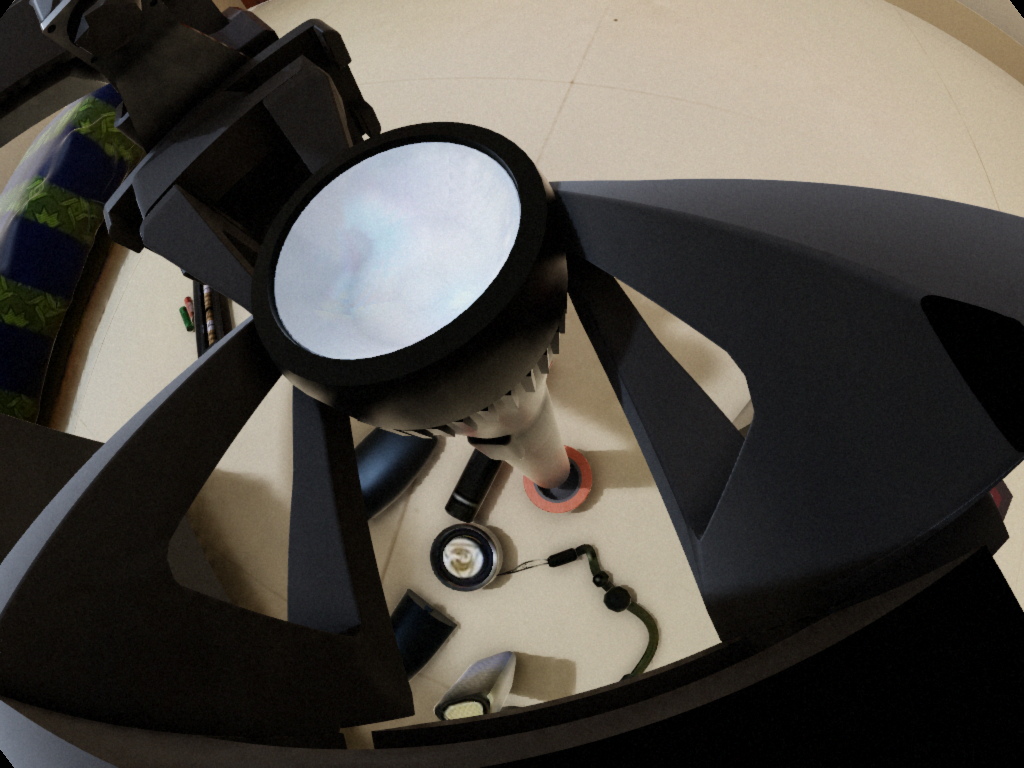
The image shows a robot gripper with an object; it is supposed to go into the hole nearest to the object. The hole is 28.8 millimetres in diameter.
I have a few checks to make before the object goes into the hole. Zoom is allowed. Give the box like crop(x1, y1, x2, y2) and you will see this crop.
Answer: crop(490, 420, 600, 530)
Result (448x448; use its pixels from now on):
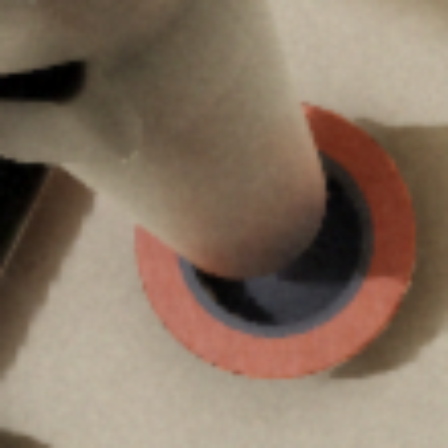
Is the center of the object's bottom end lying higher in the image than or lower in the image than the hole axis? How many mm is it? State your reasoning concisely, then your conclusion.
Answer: Leading end at (242, 196), hole at (274, 238)
Gap along the axis ≈ 4.7 mm
Pushed straight in, it lands at (245, 198)
Its miss has a component of 41.2 px toward the top of the picture
Scale that way ≈ 5.98 px/mm
Offset = 41.2 / 5.98 = 6.9 mm
Answer: Higher, 6.9 mm
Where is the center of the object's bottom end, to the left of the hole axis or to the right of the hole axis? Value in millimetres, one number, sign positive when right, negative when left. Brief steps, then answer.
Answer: Leading end at (242, 196), hole at (274, 238)
Gap along the axis ≈ 4.7 mm
Pushed straight in, it lands at (245, 198)
Its miss has a component of 28.8 px left
Scale that way ≈ 6.01 px/mm
Offset = 28.8 / 6.01 = 4.8 mm
Answer: -4.8
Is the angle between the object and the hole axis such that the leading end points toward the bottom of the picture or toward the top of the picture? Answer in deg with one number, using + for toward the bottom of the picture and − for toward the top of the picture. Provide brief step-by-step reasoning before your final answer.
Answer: Leading end at (242, 196)
50 mm back along its center line: (210, 151)
If it were straight, that would be at (208, 163)
The difference has a component of 12.9 px toward the top of the picture
At about 7.27 px/mm, that's 12.9 / 7.27 = 1.8 mm
Its back end leans asin(1.8 / 50) = 2° that way, so its leading end points toward the bottom of the picture
Answer: 2
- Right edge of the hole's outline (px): (361, 236)
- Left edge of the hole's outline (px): (187, 240)
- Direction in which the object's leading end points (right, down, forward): [0.17, 0.31, 0.94]
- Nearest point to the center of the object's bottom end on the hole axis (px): (272, 237)
